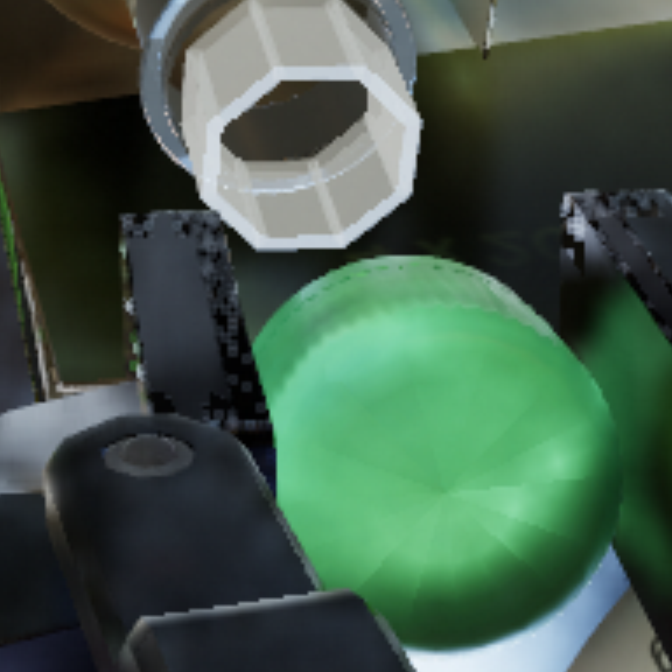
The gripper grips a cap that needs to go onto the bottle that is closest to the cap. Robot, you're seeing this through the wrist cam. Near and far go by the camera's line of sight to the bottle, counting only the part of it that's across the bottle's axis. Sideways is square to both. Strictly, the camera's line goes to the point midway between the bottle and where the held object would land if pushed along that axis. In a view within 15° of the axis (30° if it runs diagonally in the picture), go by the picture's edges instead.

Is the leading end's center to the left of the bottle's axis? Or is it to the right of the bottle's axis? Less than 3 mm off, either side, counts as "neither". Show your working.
Leading end at (401, 421), bottle at (310, 160)
Gap along the axis ≈ 36.5 mm
Pushed straight on, it lands at (305, 165)
Its miss has a component of 6.7 px to the left
Scale that way ≈ 11.28 px/mm
Offset = 6.7 / 11.28 = 0.6 mm
Answer: neither
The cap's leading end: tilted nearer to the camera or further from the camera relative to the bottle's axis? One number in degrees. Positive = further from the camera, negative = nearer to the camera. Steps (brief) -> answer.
Leading end at (401, 421)
10 mm back along its center line: (425, 461)
If it were straight, that would be at (433, 508)
The difference has a component of 39.9 px nearer to the camera
At about 10.56 px/mm, that's 39.9 / 10.56 = 3.8 mm
Its back end leans asin(3.8 / 10) = 22° that way, so its leading end points further from the camera
Answer: 22
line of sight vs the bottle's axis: 34 deg
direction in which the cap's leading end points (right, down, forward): [-0.01, -0.15, 0.99]
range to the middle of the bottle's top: 20.1 cm
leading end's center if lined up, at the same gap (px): (407, 416)
